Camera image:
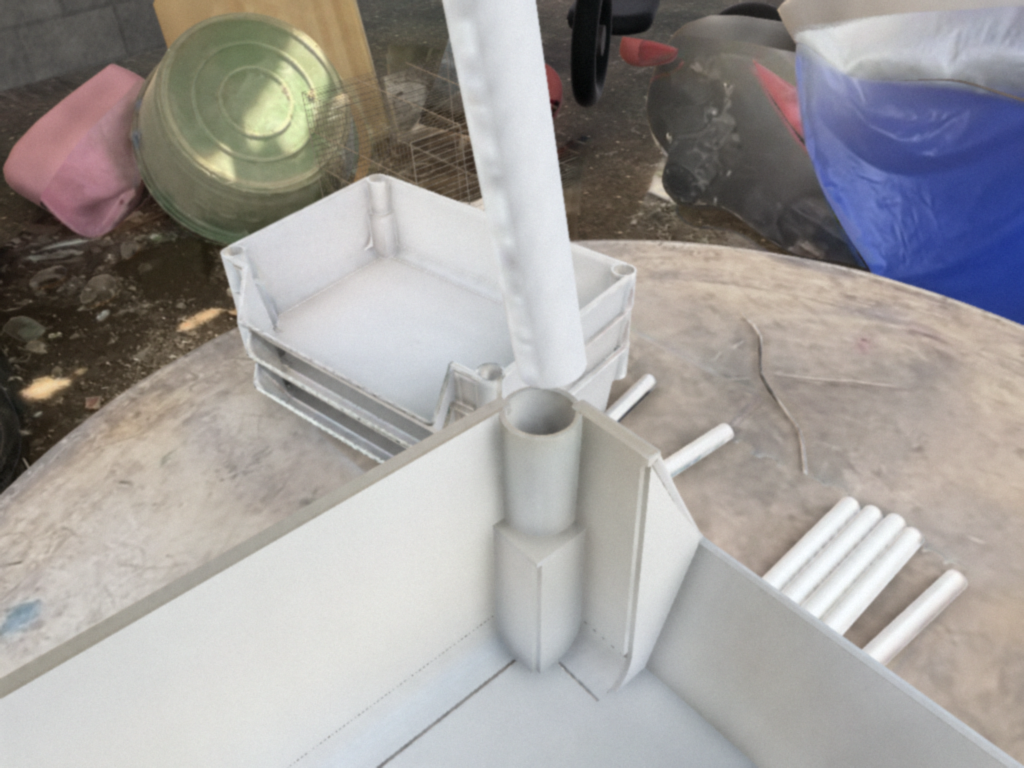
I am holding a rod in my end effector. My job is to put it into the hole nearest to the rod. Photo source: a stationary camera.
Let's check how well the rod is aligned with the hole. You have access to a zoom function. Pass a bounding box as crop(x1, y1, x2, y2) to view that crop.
crop(320, 100, 710, 490)
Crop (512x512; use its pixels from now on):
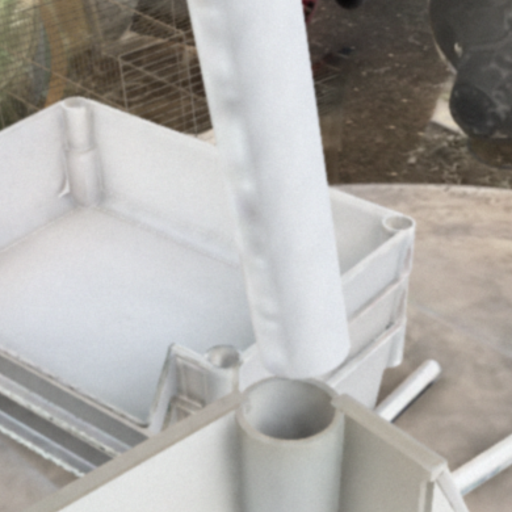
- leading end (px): (304, 352)
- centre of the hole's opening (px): (289, 408)
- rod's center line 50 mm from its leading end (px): (251, 39)
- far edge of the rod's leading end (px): (305, 326)
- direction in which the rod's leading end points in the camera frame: [0.17, 0.80, 0.58]
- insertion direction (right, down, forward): [0.02, 0.78, 0.62]
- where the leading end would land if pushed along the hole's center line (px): (303, 416)
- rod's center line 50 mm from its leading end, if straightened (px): (310, 40)
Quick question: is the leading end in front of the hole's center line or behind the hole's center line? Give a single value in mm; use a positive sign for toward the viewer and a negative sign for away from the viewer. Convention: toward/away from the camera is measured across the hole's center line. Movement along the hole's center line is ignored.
1.8
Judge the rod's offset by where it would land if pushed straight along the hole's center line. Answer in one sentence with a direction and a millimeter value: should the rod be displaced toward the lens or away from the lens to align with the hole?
It should be displaced 1.8 mm away from the lens.
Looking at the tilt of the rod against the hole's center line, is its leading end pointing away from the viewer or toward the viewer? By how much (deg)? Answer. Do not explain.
toward, 2°
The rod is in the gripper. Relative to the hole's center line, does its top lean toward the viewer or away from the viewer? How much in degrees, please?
away, 2°
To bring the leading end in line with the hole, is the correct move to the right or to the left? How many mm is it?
left, 2.3 mm
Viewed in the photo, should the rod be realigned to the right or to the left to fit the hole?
Left
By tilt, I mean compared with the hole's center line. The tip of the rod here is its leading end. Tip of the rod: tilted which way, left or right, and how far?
9° to the right
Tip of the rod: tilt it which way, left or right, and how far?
9° to the left
